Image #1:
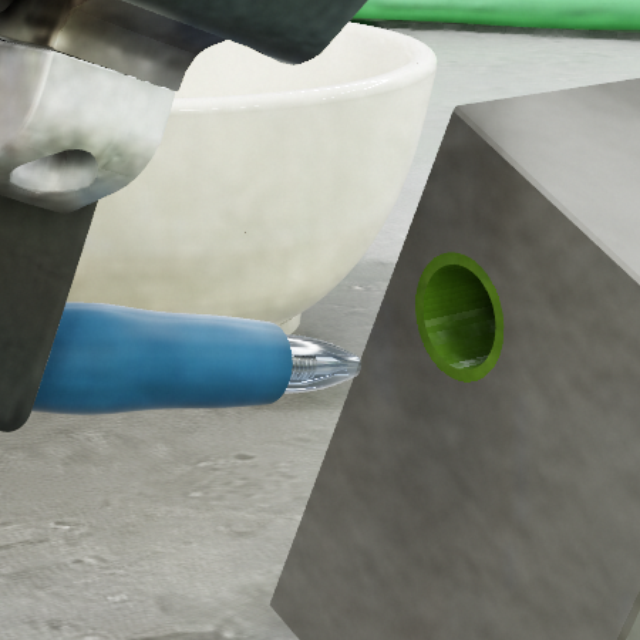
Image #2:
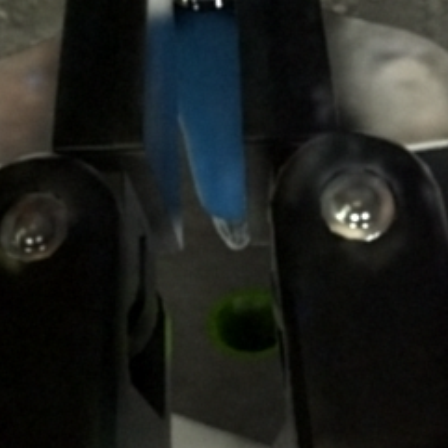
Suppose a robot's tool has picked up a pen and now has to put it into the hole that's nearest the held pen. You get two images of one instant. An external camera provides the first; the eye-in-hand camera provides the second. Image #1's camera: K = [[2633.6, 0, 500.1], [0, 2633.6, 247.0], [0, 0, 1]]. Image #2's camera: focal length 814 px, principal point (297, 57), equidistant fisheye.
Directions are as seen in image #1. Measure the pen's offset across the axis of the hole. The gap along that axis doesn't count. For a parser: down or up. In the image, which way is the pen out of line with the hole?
down
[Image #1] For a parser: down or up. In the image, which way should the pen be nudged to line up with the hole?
up
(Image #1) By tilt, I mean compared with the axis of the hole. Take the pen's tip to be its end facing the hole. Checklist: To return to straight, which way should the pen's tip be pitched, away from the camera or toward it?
The tip should be pitched 4° toward the camera.
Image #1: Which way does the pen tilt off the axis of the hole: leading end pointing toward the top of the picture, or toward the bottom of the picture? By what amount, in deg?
Down, 11°
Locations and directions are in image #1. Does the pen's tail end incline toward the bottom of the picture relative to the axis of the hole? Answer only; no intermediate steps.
No
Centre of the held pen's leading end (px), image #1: (353, 364)
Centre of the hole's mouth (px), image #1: (458, 317)
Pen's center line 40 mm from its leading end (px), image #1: (73, 357)
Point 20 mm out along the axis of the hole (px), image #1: (333, 345)
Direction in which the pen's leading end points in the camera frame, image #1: [0.72, 0.05, 0.70]
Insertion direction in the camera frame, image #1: [0.73, -0.15, 0.67]
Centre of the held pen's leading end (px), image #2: (238, 243)
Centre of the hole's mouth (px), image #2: (252, 322)
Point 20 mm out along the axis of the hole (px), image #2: (242, 244)
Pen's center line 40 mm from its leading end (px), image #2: (216, 67)
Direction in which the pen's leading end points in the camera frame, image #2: [0.01, 0.72, 0.69]
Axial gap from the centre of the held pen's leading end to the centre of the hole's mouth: 17.7 mm
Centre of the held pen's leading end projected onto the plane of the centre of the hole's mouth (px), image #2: (247, 312)
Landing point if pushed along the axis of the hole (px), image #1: (463, 338)
